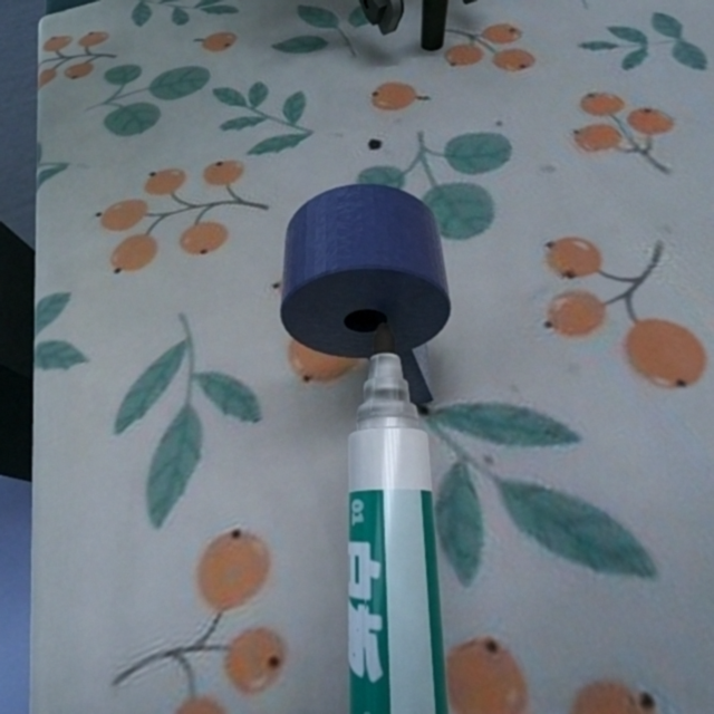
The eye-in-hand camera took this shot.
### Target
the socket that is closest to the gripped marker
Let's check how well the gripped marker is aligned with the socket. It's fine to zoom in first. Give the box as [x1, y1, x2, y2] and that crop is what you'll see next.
[280, 260, 500, 480]
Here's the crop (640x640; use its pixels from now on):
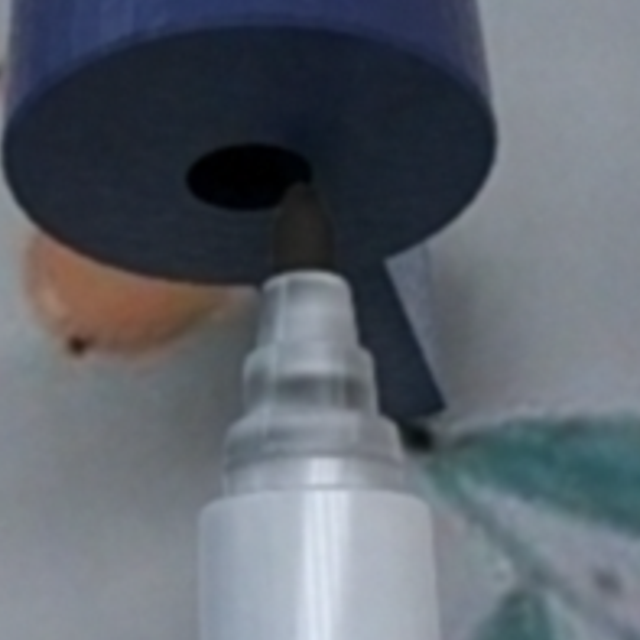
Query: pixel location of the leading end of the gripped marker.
(301, 188)
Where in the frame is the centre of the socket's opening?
(249, 179)
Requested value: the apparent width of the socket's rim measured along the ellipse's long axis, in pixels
128 px
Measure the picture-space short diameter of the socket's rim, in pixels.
67 px
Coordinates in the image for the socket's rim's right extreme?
(313, 175)
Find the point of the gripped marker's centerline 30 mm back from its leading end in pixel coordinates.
(316, 573)
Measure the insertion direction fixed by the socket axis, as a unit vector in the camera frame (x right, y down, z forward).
[-0.03, -0.89, 0.45]
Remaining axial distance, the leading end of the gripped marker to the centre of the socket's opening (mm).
1.0 mm
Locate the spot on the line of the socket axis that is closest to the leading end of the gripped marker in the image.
(249, 189)
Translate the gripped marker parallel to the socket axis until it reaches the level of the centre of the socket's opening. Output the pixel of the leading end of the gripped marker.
(300, 177)
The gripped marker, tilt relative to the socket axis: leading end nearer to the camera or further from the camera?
Nearer
